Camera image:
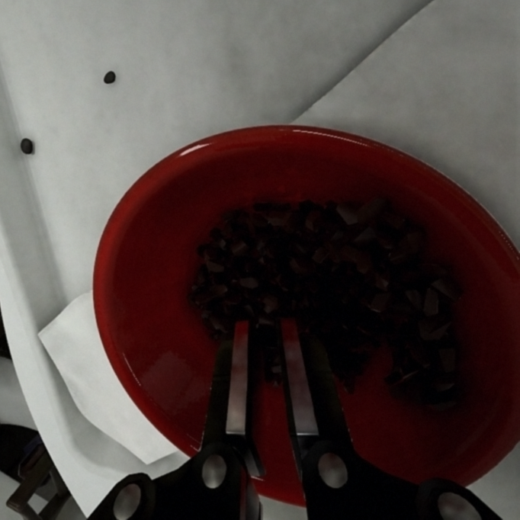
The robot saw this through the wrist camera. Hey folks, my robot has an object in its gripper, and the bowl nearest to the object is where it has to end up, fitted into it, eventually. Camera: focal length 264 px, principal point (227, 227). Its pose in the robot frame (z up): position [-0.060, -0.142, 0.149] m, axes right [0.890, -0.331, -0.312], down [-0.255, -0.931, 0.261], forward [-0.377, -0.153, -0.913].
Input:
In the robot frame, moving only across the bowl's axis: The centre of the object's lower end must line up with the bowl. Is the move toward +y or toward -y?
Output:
-y

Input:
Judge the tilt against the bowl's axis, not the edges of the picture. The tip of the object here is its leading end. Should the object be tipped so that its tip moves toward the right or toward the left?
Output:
Its tip should move toward the right.

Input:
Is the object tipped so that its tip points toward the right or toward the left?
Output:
Its tip points toward the left.

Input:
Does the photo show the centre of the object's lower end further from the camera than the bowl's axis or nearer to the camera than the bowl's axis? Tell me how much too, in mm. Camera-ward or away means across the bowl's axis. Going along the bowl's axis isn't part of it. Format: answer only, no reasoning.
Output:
Nearer, 10.2 mm

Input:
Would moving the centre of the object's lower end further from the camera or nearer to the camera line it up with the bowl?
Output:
Further

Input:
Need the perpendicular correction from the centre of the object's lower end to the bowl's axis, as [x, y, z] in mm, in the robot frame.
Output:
[-3.4, -9.8, 0.0]

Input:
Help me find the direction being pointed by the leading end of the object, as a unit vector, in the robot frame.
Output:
[-0.15, 0.09, -0.98]
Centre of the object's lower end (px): (269, 332)
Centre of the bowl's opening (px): (269, 352)
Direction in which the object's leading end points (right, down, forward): [0.15, -0.30, 0.94]
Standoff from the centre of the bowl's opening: 2.3 mm
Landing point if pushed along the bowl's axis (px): (270, 329)
